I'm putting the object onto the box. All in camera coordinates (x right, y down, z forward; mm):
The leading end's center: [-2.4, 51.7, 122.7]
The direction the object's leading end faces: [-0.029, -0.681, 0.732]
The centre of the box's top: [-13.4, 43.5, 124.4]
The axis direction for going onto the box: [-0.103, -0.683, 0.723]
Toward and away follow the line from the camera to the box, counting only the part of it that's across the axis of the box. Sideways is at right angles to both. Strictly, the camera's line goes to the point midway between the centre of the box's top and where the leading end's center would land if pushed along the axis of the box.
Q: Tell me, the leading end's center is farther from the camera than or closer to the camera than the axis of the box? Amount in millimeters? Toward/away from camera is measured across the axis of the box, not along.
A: farther, 4.7 mm
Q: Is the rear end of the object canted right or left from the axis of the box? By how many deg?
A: left, 4°
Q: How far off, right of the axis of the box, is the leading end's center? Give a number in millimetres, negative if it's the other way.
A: 10.3
